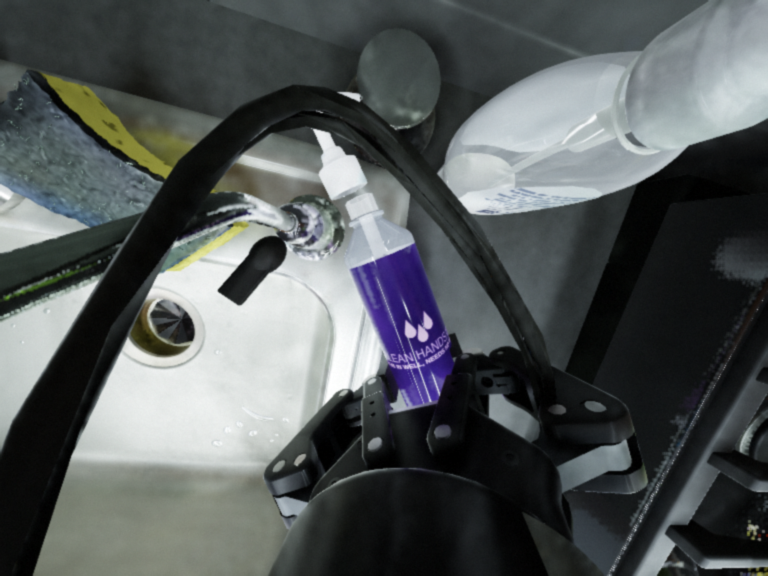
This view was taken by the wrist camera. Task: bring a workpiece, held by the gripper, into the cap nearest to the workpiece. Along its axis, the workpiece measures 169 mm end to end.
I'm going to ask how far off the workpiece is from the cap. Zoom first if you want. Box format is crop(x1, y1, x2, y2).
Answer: crop(290, 150, 430, 290)
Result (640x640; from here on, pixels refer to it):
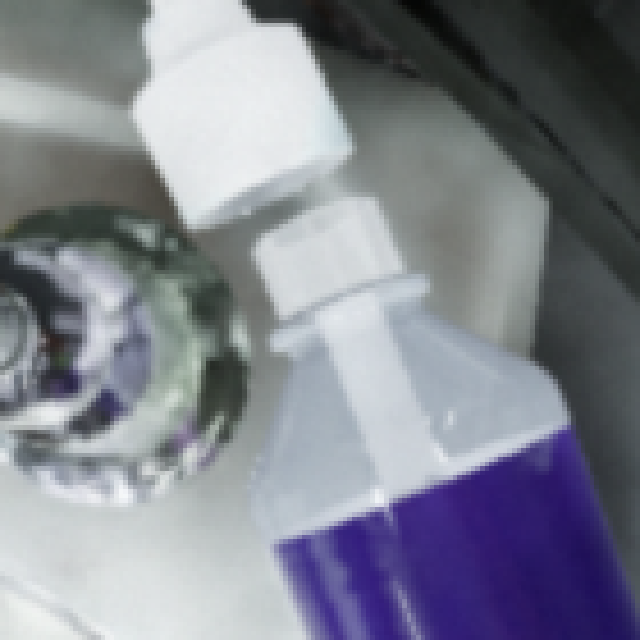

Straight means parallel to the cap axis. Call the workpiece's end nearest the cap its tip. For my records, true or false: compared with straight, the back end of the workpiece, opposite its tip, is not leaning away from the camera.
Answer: True

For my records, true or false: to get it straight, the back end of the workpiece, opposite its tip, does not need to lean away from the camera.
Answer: False

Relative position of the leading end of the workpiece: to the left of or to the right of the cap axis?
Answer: right

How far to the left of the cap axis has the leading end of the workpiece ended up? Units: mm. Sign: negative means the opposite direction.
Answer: -3.3

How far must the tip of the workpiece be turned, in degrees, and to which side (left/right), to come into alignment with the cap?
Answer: 3 degrees, left

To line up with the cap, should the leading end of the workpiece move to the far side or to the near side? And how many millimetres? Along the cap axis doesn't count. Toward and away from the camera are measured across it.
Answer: Hard to tell from this view: probably between 8.0 mm to the near side and 10.0 mm to the far side. I'd look again from closer, or from another side.
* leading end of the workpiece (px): (313, 225)
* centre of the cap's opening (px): (270, 189)
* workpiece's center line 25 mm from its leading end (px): (382, 397)
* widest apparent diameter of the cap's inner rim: 152 px
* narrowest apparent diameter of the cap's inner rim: 22 px
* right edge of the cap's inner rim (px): (339, 155)
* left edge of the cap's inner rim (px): (201, 223)
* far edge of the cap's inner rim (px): (275, 198)
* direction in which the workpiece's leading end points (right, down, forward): [-0.37, -0.91, -0.19]
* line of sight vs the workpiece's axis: 79°
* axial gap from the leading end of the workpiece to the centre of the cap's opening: 5.8 mm
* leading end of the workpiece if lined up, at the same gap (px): (290, 232)
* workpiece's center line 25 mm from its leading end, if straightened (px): (390, 393)
